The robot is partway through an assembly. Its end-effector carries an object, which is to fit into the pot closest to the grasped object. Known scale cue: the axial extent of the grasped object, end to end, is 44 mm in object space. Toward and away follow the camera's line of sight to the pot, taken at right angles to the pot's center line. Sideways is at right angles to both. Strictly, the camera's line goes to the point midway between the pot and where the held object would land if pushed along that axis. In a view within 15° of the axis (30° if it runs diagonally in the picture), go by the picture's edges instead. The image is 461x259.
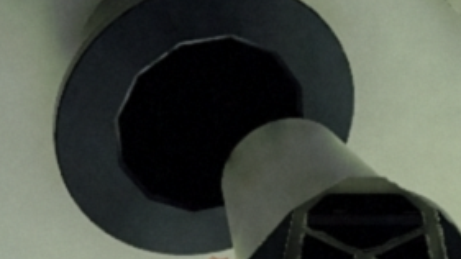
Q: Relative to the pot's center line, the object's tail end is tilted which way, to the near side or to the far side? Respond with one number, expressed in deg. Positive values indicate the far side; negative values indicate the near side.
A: -1
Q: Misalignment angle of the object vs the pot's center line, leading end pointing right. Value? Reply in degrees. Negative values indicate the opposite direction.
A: 2
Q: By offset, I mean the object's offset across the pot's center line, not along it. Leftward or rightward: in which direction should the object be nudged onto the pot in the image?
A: Leftward
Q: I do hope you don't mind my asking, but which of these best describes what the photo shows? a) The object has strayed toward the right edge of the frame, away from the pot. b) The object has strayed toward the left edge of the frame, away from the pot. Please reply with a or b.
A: a
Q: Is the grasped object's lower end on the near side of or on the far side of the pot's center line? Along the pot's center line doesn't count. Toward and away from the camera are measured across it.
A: Far side
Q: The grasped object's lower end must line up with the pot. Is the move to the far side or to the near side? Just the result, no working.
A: Near side
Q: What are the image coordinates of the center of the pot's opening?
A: (212, 126)
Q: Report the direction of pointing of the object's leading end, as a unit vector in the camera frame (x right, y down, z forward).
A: [-0.30, -0.44, 0.84]
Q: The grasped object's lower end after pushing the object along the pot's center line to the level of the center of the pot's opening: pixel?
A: (260, 137)
